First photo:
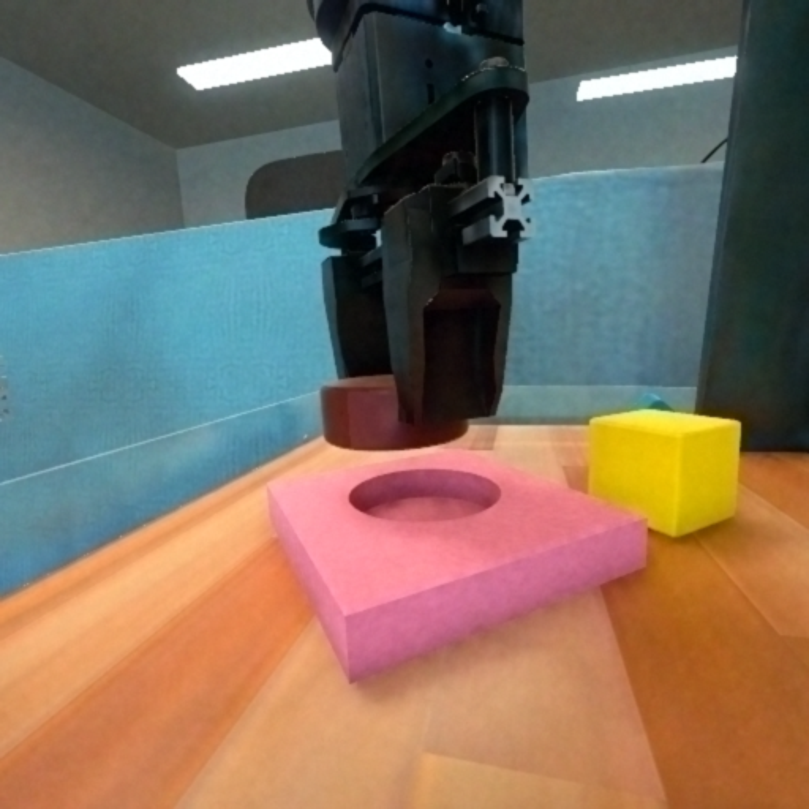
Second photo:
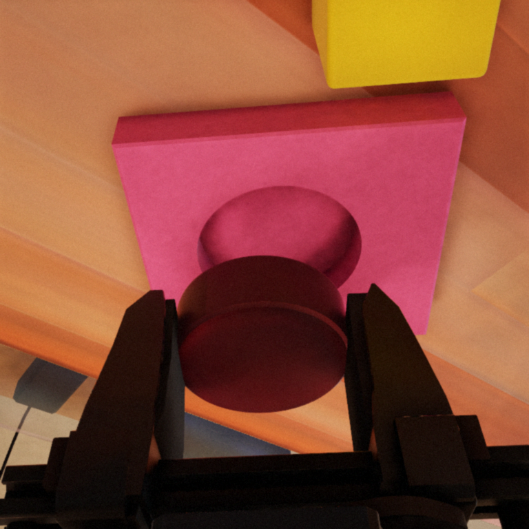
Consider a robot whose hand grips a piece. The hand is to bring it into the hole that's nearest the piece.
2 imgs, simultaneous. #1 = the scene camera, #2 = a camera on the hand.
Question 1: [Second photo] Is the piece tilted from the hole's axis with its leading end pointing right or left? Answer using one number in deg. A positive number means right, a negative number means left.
1

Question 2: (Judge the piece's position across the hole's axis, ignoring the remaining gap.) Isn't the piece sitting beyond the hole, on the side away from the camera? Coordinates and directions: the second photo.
Yes

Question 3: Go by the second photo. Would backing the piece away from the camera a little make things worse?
Yes

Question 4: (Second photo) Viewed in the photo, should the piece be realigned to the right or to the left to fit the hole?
Right
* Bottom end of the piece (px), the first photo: [396, 435]
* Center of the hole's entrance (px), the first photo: [424, 491]
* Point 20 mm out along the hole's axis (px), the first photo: [421, 423]
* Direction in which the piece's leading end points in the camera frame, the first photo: [0.06, 0.99, 0.14]
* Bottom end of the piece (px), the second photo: [260, 313]
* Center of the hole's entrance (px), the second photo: [279, 253]
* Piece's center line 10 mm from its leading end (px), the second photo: [261, 343]
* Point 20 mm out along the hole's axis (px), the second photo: [284, 307]
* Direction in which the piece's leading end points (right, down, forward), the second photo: [-0.03, -0.68, 0.73]
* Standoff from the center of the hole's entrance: 16.3 mm
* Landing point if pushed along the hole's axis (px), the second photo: [258, 269]
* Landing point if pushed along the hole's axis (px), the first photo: [399, 488]
